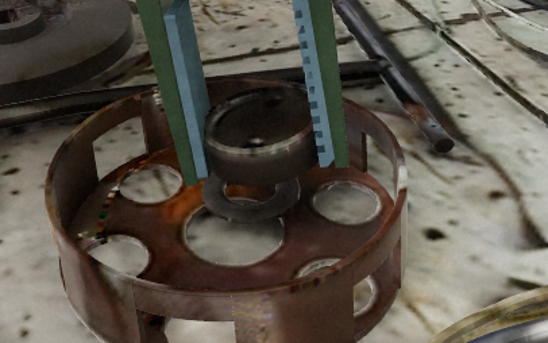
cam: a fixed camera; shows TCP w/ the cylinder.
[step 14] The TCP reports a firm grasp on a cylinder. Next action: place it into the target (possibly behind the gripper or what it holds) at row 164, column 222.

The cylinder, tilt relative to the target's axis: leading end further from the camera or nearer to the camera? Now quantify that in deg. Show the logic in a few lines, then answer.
Leading end at (267, 150)
10 mm back along its center line: (260, 119)
If it were straight, that would be at (265, 119)
The difference has a component of 0.7 px further from the camera
At about 1.98 px/mm, that's 0.7 / 1.98 = 0.4 mm
Its back end leans asin(0.4 / 10) = 2° that way, so its leading end points nearer to the camera
Final answer: 2° nearer
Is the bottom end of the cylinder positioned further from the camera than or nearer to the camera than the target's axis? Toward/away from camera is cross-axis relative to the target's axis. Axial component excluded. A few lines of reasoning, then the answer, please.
Leading end at (267, 150), target at (222, 164)
Gap along the axis ≈ 2.5 mm
Pushed straight in, it lands at (267, 158)
Its miss has a component of 4.0 px further from the camera
Scale that way ≈ 2.11 px/mm
Offset = 4.0 / 2.11 = 1.9 mm
Final answer: Further
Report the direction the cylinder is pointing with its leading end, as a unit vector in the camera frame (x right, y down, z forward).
[0.21, 0.91, 0.35]
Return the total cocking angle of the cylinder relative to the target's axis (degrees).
8
